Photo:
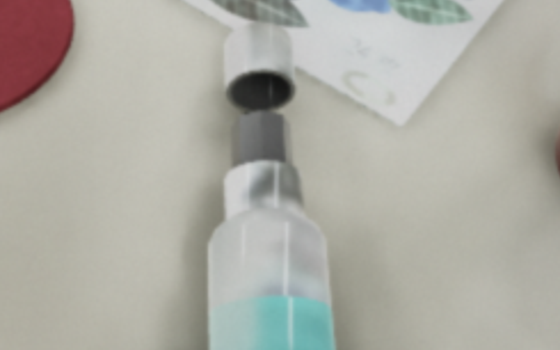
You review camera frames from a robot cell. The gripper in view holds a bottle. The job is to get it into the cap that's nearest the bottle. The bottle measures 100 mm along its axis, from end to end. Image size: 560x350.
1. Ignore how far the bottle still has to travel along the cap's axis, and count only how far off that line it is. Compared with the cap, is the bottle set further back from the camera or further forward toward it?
Further forward
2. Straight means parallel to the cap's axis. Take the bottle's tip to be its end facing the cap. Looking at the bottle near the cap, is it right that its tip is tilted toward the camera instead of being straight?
Yes
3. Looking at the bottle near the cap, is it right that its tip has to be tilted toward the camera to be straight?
No
